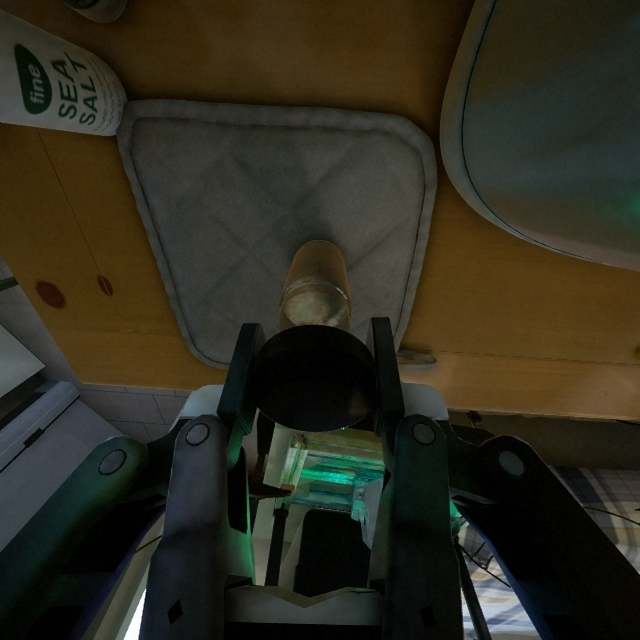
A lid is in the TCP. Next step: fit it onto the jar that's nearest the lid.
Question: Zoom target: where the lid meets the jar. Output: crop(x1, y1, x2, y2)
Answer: crop(220, 270, 430, 480)
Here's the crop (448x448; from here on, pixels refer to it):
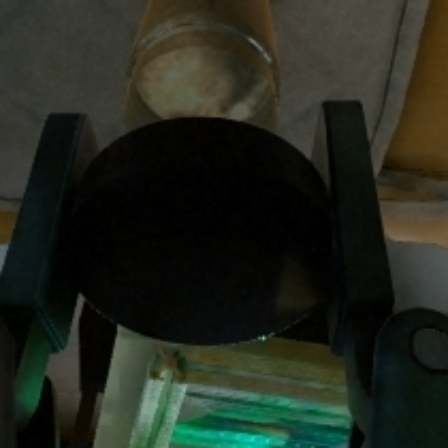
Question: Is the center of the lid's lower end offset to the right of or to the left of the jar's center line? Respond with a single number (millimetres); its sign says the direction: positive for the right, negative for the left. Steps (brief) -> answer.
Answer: Leading end at (202,217), jar at (200,117)
Gap along the axis ≈ 35.2 mm
Pushed straight on, it lands at (210,109)
Its miss has a component of 9.5 px to the right
Scale that way ≈ 4.36 px/mm
Offset = 9.5 / 4.36 = 2.2 mm
So: 2.2
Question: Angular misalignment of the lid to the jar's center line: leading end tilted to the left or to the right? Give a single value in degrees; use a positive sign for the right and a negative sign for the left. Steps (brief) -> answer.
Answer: Leading end at (202,217)
10 mm back along its center line: (200,264)
If it were straight, that would be at (199,261)
The difference has a component of 1.2 px to the right
At about 6.36 px/mm, that's 1.2 / 6.36 = 0.2 mm
Its tail end leans asin(0.2 / 10) = 1° that way, so its leading end points to the left
So: -1
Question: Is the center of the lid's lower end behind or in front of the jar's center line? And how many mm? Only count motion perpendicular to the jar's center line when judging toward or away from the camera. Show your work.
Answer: Leading end at (202,217), jar at (200,117)
Gap along the axis ≈ 35.2 mm
Pushed straight on, it lands at (210,109)
Its miss has a component of 8.5 px toward the viewer
Scale that way ≈ 3.68 px/mm
Offset = 8.5 / 3.68 = 2.3 mm
So: in front, 2.3 mm
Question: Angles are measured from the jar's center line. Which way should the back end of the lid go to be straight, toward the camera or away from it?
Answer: Toward the camera, by 3°.
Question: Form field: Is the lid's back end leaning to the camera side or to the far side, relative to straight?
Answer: The back end leans 3° to the far side.
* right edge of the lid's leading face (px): (327,226)
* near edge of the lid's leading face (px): (213,115)
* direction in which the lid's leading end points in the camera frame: [0.02, -0.56, 0.83]
